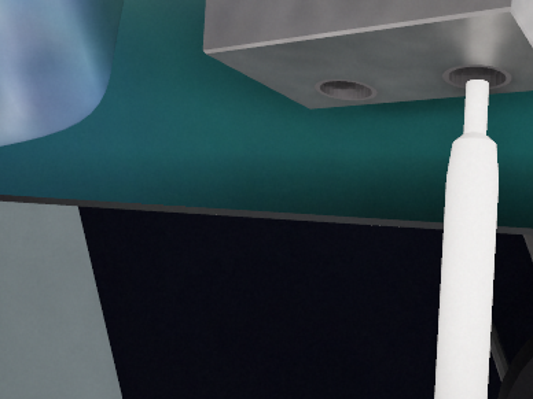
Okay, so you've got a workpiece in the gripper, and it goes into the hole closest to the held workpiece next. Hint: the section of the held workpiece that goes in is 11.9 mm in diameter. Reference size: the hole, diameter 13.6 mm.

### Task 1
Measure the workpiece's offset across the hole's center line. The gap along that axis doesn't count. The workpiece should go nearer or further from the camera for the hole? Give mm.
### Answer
Further, 2 mm.
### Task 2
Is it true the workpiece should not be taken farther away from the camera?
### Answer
No
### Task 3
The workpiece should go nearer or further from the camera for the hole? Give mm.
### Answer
Further, 2 mm.
